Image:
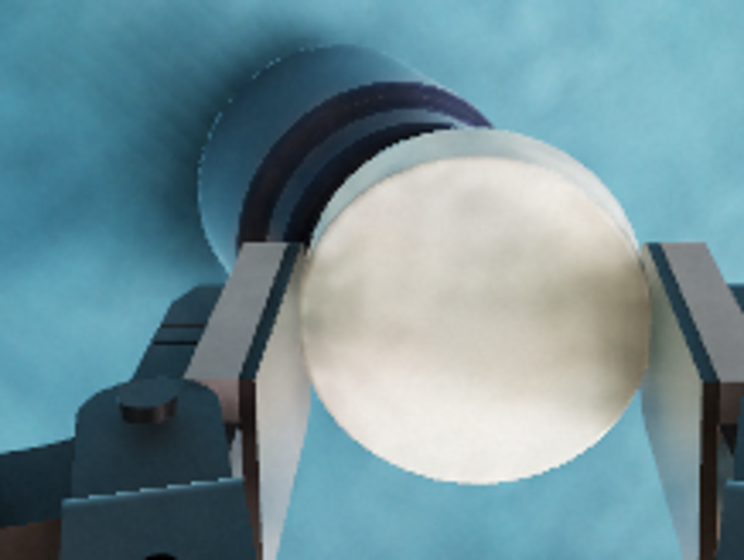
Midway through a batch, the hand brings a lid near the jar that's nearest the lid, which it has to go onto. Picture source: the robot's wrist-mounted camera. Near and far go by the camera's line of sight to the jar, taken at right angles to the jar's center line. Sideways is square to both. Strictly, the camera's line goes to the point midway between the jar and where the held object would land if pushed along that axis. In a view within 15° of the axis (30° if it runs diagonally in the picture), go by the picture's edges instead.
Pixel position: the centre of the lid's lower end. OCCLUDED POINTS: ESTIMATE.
[473, 285]
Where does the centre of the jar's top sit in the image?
[416, 260]
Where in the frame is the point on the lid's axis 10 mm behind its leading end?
[473, 325]
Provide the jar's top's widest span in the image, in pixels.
278 px
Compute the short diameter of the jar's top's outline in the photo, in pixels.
235 px
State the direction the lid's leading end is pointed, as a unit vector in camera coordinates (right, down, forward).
[0.05, -0.23, 0.97]
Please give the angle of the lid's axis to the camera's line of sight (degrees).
26.0°
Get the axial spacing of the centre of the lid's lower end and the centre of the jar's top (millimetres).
9.8 mm
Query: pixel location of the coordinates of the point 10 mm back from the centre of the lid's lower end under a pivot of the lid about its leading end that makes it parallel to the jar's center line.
[511, 320]
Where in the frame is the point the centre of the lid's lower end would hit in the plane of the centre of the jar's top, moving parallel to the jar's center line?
[440, 254]
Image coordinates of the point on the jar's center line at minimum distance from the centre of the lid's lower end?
[448, 291]
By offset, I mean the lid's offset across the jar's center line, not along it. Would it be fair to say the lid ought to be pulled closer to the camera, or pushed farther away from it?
pulled
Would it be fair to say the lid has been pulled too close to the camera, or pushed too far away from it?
pushed
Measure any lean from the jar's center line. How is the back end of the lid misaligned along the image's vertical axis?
Tilted down
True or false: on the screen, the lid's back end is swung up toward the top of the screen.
False
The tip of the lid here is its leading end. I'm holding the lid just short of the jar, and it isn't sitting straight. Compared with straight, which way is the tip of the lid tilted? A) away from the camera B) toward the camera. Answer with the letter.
A
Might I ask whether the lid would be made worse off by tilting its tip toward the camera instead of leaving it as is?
No
